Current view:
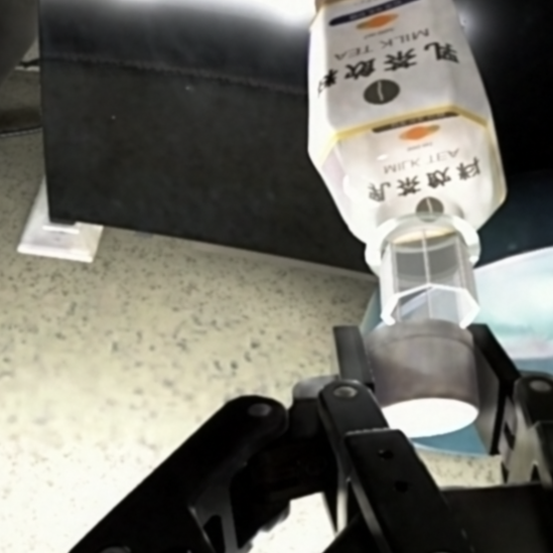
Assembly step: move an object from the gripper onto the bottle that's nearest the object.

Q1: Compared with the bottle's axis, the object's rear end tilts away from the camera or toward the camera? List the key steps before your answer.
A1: If it were straight, the object would be seen about 59° from end-on
It's seen about 66° from end-on
Its rear end leans 66 - 59 = 7° away from the camera, so its leading end points toward the camera
=> Away
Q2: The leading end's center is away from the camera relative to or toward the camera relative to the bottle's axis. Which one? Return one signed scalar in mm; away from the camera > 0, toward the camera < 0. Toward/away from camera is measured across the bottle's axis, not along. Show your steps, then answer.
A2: Leading end at (415, 343), bottle at (431, 312)
Gap along the axis ≈ 6.1 mm
Pushed straight on, it lands at (413, 324)
Its miss has a component of 10.6 px away from the camera
Scale that way ≈ 1.98 px/mm
Offset = 10.6 / 1.98 = 5.4 mm
=> +5.4
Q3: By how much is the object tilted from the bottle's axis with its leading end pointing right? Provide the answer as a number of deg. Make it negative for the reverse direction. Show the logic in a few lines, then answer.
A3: Leading end at (415, 343)
20 mm back along its center line: (421, 413)
If it were straight, that would be at (420, 410)
The difference has a component of 0.8 px right
At about 3.82 px/mm, that's 0.8 / 3.82 = 0.2 mm
Its rear end leans asin(0.2 / 20) = 1° that way, so its leading end points left
=> -1
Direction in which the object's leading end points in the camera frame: [-0.02, -0.92, 0.38]
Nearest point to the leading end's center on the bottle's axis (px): (432, 331)
